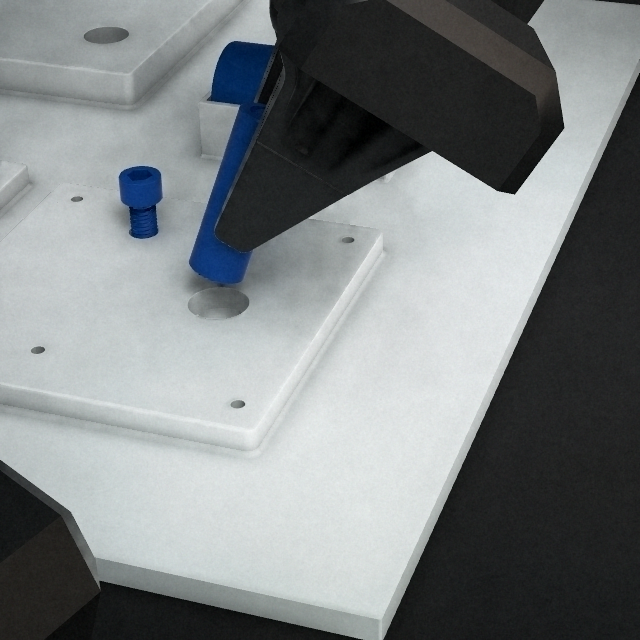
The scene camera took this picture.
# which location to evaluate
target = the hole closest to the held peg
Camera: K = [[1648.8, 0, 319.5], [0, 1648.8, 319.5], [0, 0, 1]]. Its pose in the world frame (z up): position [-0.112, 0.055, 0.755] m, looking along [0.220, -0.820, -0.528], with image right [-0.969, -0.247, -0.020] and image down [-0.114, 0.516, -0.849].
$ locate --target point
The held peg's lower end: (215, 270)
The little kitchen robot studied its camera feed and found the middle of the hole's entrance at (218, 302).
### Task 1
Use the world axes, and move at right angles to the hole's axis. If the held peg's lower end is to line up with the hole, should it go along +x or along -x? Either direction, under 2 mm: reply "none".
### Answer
none
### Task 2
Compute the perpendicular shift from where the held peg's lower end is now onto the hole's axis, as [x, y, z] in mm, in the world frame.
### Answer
[-1.6, 4.1, 0.0]
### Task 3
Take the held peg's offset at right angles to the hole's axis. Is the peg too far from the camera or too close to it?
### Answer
Too far from the camera, by 4 mm.
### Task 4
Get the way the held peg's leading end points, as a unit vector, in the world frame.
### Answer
[0.30, 0.19, -0.94]
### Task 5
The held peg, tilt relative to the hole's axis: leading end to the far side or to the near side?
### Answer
Near side
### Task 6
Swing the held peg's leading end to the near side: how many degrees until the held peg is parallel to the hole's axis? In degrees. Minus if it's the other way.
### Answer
-5
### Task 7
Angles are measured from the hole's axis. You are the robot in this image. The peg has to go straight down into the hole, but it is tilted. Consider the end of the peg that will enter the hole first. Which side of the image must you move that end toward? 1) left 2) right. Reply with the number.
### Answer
2
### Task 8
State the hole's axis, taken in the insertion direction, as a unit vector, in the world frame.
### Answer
[0.00, 0.00, -1.00]
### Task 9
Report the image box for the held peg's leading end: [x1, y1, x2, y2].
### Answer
[188, 256, 243, 285]
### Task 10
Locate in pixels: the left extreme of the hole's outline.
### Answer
(187, 304)
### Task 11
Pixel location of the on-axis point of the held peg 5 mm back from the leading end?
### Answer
(221, 255)
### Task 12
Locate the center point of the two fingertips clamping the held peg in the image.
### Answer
(232, 233)
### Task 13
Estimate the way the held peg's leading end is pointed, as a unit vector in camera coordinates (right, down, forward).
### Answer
[-0.32, 0.86, 0.41]
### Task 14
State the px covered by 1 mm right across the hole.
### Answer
3.5
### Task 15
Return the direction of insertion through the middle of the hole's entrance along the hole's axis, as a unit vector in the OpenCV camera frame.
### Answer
[0.02, 0.85, 0.53]
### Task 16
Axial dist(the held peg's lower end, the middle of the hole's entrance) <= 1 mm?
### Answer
No
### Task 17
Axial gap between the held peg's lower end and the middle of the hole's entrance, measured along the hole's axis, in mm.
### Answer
8 mm
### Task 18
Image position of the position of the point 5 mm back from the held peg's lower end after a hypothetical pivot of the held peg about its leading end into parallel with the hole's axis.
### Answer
(214, 255)
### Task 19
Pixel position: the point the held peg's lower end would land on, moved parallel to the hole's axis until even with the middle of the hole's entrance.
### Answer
(217, 294)
